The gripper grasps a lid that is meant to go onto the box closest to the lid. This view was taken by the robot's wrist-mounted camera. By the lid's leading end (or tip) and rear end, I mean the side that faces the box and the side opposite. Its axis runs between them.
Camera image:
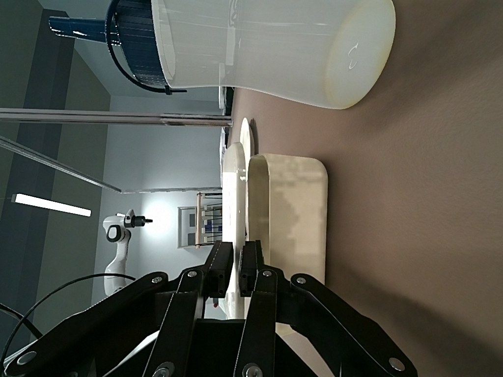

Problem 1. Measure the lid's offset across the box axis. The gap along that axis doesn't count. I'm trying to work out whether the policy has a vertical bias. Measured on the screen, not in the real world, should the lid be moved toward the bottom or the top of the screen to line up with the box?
Bottom

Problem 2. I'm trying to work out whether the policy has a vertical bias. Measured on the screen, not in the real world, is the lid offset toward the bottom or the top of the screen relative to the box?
Top

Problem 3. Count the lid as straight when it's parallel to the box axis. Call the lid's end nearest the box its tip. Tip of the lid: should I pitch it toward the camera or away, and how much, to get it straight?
Toward, 3.3°
